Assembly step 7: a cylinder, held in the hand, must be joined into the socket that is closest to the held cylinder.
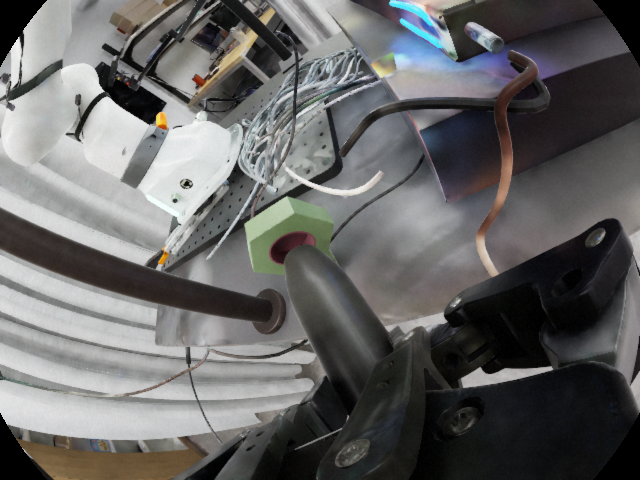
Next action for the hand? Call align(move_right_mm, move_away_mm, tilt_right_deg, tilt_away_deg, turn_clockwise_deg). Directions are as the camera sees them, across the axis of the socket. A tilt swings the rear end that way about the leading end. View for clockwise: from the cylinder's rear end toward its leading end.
align(-2.9, 2.1, -5, 4, 0)
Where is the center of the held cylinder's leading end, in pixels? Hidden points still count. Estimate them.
(300, 257)
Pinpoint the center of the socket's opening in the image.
(292, 249)
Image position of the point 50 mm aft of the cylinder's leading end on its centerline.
(335, 316)
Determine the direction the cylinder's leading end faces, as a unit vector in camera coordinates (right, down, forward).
[-0.43, -0.63, 0.64]
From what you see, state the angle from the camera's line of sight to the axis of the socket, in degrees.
52.7°
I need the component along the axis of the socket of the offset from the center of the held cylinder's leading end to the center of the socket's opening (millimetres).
10.5 mm
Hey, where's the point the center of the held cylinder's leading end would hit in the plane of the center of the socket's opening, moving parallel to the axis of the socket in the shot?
(295, 245)
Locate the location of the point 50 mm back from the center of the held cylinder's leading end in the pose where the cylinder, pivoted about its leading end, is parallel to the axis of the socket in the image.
(329, 322)
